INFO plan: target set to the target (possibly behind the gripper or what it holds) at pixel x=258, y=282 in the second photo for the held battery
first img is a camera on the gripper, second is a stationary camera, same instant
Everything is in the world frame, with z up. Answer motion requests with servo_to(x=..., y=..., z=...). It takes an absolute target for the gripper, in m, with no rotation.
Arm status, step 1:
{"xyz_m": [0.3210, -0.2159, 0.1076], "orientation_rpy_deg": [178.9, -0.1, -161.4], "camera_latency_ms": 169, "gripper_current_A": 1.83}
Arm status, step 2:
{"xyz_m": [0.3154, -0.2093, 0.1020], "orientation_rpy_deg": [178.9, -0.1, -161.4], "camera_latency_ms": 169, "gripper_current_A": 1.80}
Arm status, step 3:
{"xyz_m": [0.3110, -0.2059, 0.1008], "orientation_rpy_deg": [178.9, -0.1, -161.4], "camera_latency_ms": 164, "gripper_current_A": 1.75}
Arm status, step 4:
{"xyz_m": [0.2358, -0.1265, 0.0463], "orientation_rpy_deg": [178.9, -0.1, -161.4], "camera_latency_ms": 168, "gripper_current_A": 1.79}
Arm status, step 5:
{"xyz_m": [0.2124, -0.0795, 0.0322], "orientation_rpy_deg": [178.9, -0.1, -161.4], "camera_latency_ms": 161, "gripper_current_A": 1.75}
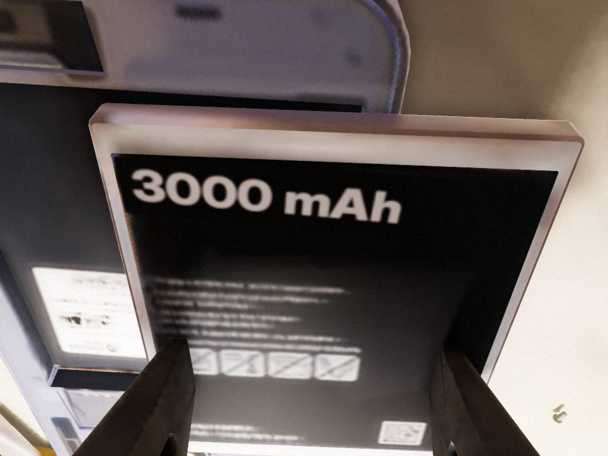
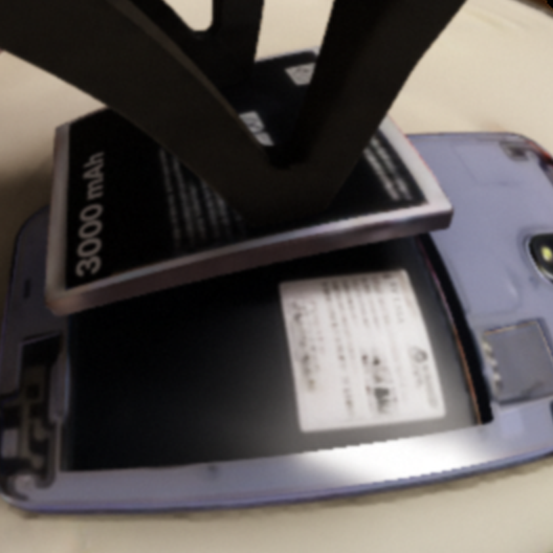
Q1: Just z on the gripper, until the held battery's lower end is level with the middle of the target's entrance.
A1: servo_to(x=0.2124, y=-0.0795, z=0.0252)
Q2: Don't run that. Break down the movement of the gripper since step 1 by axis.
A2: [-0.1086, 0.1364, -0.0754]
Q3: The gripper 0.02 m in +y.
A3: servo_to(x=0.2124, y=-0.0595, z=0.0322)
